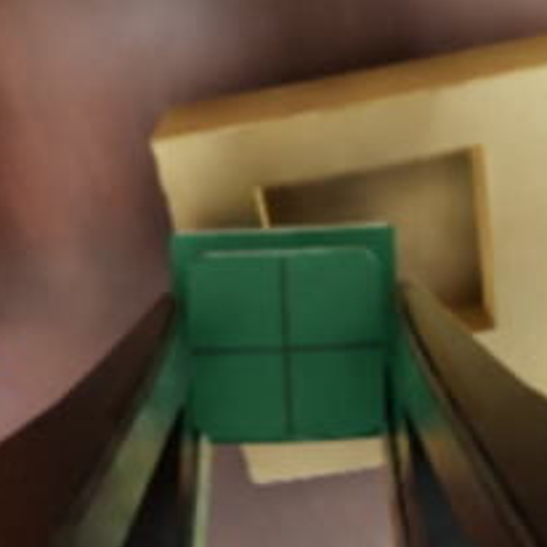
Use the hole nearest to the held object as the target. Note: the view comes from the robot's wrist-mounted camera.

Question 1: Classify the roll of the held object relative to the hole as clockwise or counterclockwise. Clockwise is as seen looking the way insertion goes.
clockwise

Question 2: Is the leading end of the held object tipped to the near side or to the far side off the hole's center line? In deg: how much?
far side, 23 degrees

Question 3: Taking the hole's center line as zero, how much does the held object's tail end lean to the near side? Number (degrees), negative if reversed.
+23

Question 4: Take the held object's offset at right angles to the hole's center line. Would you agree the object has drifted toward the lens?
No

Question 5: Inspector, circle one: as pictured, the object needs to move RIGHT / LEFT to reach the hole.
Right

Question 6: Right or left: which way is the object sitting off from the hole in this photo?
left

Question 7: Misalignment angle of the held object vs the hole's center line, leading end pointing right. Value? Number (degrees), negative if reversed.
-2

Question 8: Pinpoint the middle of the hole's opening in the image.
[385, 266]

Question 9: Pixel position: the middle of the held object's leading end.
[286, 327]

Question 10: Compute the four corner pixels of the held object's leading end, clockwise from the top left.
[180, 230], [384, 221], [391, 414], [191, 422]

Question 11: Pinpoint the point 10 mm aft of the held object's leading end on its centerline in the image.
[286, 342]

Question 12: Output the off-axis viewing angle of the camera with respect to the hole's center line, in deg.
31 degrees

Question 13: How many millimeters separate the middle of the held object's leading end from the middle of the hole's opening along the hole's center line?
11 mm

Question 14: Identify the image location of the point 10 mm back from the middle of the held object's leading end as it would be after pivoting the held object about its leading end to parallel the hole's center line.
[288, 367]

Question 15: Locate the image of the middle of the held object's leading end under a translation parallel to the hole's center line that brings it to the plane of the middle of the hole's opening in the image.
[286, 291]

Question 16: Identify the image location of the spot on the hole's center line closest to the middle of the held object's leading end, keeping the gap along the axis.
[396, 301]

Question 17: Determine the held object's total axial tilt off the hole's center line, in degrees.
23 degrees
